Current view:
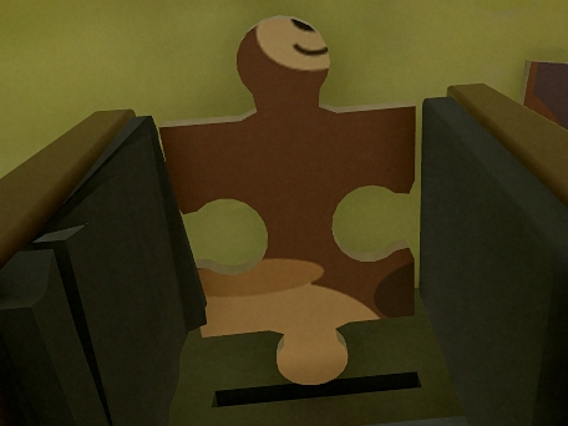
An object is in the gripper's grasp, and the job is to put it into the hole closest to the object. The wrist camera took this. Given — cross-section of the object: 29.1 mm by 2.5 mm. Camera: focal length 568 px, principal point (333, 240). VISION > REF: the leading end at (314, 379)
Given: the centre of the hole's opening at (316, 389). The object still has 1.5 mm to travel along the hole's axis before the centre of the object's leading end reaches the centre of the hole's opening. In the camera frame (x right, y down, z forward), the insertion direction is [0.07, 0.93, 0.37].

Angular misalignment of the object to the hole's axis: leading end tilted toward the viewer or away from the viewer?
away
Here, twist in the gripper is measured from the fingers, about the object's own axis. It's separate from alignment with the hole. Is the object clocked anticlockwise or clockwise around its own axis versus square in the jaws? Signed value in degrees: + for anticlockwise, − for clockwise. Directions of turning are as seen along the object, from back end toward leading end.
1
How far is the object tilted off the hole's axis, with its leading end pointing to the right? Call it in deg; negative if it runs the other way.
0
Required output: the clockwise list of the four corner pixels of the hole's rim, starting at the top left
(214, 390), (416, 371), (422, 387), (211, 407)
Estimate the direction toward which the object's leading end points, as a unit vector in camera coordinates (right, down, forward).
[0.06, 0.88, 0.46]
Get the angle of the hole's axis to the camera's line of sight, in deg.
54
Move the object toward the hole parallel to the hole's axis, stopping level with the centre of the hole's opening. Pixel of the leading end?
(315, 387)
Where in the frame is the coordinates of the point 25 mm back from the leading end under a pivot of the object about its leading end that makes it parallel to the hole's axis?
(298, 219)
